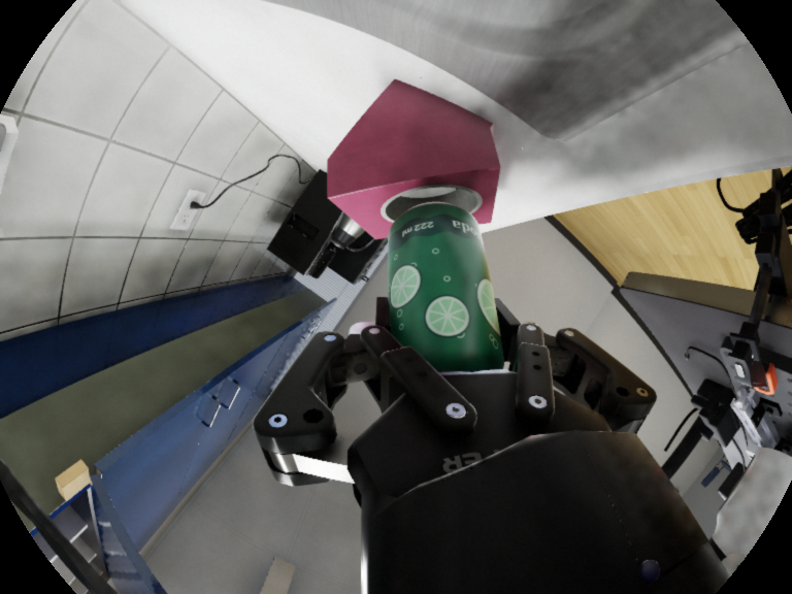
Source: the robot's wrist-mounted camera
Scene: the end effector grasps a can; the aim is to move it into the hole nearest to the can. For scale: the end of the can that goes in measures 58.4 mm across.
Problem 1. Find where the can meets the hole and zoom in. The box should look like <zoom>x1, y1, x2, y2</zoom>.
<zoom>290, 110, 560, 380</zoom>
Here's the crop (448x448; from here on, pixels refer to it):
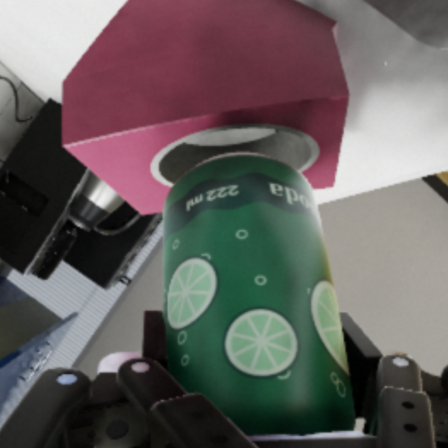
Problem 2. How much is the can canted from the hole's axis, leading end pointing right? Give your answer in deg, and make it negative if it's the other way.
0
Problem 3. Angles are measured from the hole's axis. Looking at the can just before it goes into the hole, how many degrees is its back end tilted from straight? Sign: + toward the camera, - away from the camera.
+22°
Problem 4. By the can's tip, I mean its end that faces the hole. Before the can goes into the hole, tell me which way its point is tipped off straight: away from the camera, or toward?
Away
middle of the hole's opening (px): [235, 163]
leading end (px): [237, 195]
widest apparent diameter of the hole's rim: 154 px
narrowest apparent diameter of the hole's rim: 59 px
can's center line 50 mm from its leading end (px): [249, 308]
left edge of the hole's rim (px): [159, 173]
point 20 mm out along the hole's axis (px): [241, 210]
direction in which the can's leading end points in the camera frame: [-0.01, -0.88, 0.48]
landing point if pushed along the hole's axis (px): [233, 162]
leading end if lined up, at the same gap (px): [239, 196]
